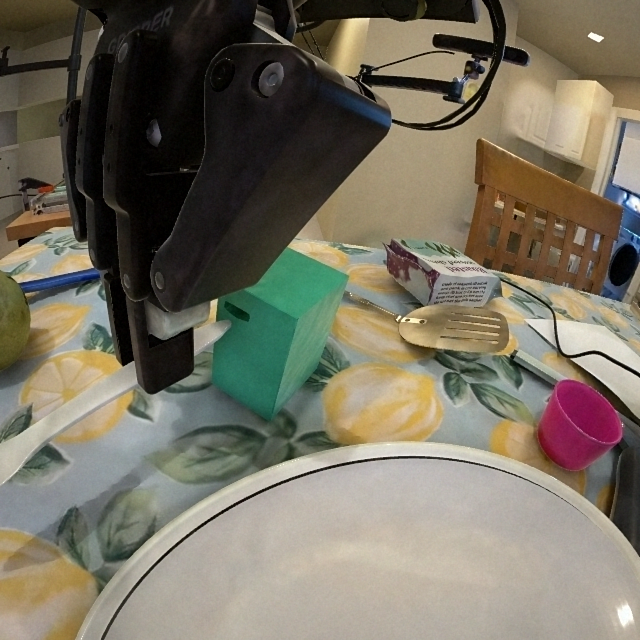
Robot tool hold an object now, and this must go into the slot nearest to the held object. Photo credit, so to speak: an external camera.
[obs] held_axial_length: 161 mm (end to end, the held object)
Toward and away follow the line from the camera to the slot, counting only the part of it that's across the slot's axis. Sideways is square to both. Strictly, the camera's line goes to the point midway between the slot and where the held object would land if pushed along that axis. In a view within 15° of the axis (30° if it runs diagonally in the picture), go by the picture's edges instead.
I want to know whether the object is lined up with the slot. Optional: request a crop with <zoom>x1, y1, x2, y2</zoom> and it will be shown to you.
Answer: <zoom>170, 270, 270, 370</zoom>
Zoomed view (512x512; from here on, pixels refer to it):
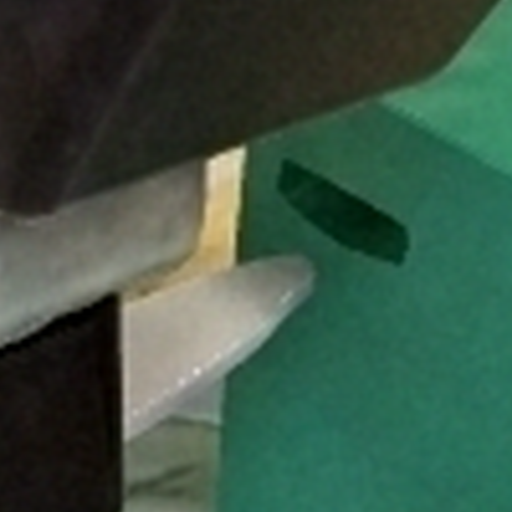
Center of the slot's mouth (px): (340, 216)
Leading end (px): (305, 269)
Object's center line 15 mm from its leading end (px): (176, 342)
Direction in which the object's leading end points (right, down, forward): [0.54, -0.39, 0.74]
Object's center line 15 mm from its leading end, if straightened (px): (189, 347)
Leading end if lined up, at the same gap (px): (328, 224)
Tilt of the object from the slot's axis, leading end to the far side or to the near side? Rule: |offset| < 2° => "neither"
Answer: Near side
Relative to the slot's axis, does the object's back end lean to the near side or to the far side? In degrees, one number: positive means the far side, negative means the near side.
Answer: 5
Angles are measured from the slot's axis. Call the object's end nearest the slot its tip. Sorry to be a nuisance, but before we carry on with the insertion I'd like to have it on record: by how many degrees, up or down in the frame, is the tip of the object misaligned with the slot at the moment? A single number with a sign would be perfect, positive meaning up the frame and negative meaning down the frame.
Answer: -4°
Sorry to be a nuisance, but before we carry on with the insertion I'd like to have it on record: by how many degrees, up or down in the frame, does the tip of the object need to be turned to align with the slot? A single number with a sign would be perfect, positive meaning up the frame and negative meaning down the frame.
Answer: +4°
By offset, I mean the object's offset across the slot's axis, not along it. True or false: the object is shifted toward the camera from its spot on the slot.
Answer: False
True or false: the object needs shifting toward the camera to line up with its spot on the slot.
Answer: True
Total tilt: 7°
